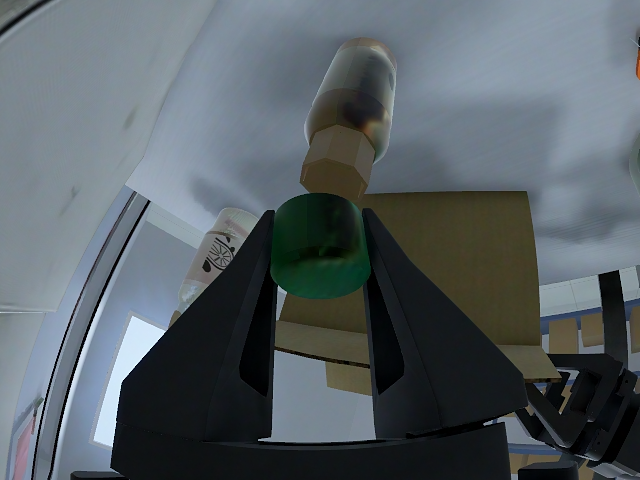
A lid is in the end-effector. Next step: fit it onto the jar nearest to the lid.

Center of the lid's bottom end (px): (318, 224)
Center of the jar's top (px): (332, 184)
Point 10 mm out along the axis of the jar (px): (326, 205)
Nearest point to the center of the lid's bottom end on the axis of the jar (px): (322, 218)
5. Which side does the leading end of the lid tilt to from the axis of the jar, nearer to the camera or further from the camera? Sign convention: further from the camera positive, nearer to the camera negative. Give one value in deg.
11
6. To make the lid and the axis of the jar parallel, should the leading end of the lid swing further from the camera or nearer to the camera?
Nearer
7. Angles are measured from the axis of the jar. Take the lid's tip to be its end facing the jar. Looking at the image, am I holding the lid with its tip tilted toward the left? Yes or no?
Yes
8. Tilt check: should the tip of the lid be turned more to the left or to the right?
right
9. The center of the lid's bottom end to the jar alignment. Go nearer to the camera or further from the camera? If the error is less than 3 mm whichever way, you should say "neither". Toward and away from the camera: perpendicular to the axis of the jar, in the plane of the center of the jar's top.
Nearer
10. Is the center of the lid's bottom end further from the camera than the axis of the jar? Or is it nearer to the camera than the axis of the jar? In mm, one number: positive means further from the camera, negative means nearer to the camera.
4.1
